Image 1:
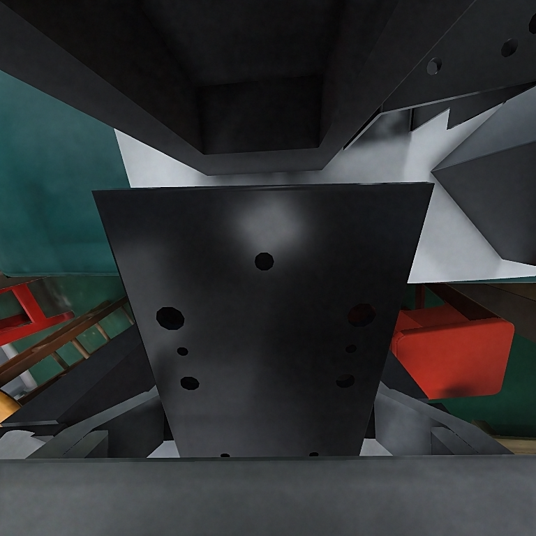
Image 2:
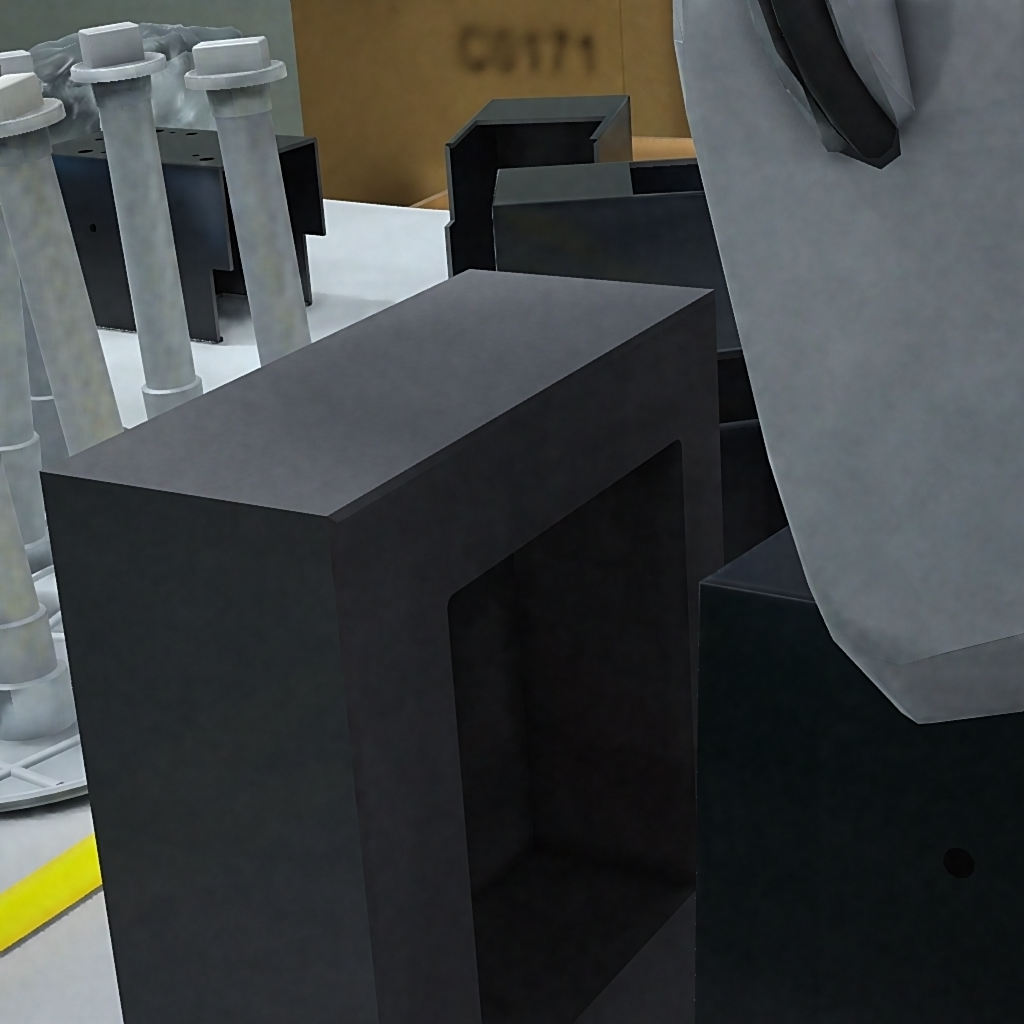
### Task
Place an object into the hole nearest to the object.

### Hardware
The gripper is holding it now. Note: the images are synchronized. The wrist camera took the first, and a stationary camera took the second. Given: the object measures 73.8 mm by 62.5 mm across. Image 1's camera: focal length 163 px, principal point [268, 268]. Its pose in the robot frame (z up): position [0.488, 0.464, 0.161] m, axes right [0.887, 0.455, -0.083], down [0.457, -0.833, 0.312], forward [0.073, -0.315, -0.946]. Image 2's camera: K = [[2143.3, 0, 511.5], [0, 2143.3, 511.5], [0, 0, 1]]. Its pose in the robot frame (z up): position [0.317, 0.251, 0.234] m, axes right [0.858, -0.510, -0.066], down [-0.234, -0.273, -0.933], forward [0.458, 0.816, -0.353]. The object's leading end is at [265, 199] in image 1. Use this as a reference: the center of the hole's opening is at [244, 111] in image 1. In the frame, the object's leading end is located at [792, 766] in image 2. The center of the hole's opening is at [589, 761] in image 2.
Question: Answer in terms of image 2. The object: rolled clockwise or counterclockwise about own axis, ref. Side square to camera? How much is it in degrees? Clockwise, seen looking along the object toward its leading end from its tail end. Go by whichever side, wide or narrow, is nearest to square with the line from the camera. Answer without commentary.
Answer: counterclockwise, 25°
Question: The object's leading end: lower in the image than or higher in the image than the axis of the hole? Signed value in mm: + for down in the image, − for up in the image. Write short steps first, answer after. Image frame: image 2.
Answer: Leading end at [792, 766], hole at [589, 761]
Gap along the axis ≈ 29.0 mm
Pushed straight in, it lands at [609, 729]
Its miss has a component of 34.8 px up in the image
Scale that way ≈ 6.91 px/mm
Offset = 34.8 / 6.91 = 5.0 mm
Answer: -5.0
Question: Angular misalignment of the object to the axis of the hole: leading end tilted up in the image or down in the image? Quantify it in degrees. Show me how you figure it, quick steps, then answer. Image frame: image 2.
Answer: Leading end at [792, 766]
30 mm back along its center line: [1000, 810]
If it were straight, that would be at [1001, 808]
The difference has a component of 2.4 px down in the image
At about 7.57 px/mm, that's 2.4 / 7.57 = 0.3 mm
Its tail end leans asin(0.3 / 30) = 1° that way, so its leading end points up in the image
Answer: up, 1°
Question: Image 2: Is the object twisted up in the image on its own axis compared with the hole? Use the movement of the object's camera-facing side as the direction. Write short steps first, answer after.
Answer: Across its leading end, its midline runs from [787, 1001] to [798, 513]
Matched to the hole, that would run from [795, 991] to [789, 520]
So it's rolled about 5° up in the image
Answer: yes
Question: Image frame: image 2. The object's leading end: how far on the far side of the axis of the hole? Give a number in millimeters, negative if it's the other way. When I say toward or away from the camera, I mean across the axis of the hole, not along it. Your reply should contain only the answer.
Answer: 4.5
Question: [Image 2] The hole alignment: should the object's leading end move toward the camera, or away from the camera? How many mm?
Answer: toward, 4.5 mm
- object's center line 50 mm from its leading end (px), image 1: [267, 310]
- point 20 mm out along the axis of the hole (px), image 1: [248, 175]
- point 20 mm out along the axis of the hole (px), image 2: [714, 787]
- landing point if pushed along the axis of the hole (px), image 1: [262, 106]
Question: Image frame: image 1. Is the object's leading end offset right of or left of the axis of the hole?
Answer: right
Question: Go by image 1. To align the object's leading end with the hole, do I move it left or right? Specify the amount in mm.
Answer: left, 6.1 mm
